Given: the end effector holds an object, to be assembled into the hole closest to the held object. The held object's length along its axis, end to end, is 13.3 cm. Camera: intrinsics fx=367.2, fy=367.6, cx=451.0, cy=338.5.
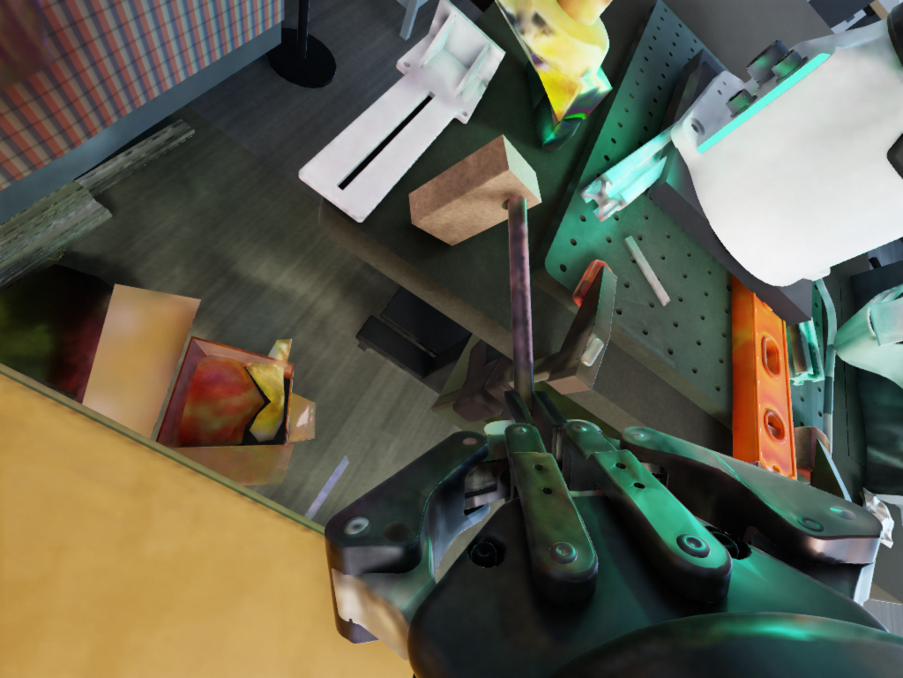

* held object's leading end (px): (517, 198)
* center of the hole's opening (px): (511, 204)
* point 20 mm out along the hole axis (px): (517, 238)
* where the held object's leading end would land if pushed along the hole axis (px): (516, 192)
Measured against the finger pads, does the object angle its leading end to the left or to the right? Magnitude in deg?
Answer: 1° right
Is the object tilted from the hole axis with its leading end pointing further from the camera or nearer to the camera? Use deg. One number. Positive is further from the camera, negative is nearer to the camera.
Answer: -5
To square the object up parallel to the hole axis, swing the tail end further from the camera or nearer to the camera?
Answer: nearer
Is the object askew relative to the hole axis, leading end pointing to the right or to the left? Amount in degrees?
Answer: 8° right
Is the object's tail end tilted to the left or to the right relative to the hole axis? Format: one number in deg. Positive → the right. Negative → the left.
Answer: -8
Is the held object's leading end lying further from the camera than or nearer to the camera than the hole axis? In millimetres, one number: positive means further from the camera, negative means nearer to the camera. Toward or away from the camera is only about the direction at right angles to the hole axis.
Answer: -8.5
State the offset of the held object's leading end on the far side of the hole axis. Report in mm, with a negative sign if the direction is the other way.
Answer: -8.5
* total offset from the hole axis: 9.1 mm
